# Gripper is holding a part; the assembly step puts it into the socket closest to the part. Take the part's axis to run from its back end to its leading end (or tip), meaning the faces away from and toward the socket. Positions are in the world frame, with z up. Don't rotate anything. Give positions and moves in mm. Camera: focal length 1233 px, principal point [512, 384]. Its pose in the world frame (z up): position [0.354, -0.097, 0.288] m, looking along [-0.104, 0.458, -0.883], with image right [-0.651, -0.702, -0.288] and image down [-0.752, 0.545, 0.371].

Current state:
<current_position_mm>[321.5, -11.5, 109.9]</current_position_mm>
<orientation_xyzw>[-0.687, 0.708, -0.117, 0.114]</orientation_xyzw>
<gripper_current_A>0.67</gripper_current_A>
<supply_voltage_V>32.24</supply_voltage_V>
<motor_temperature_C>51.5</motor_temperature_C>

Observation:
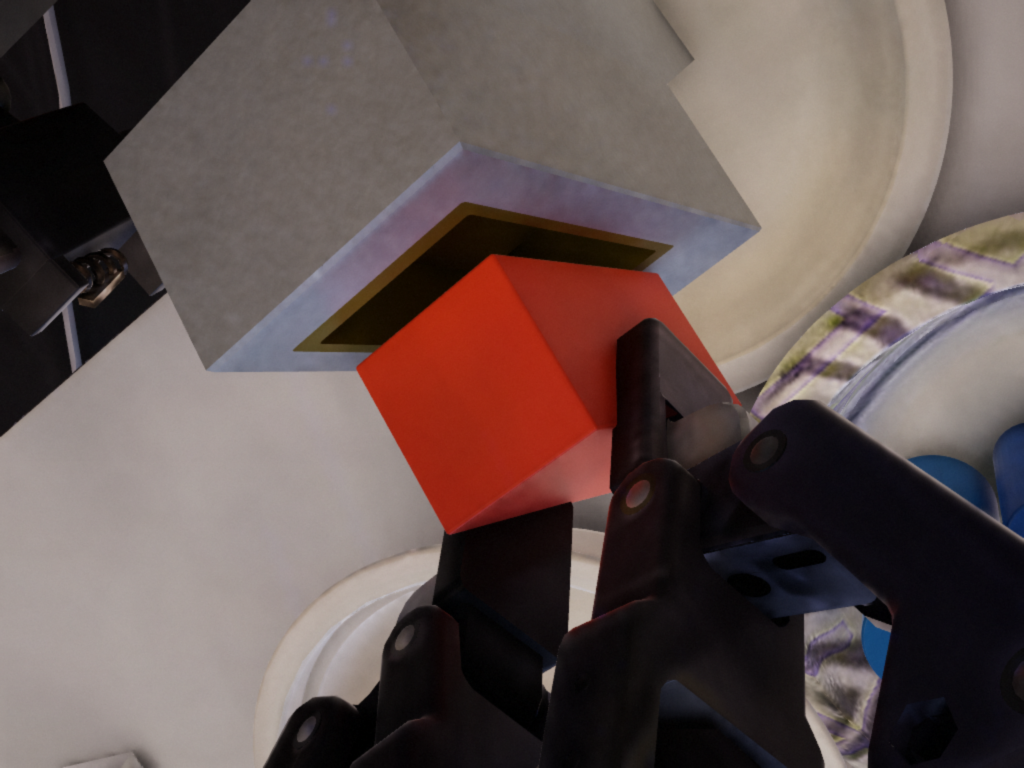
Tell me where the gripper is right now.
[321.5, -11.5, 109.9]
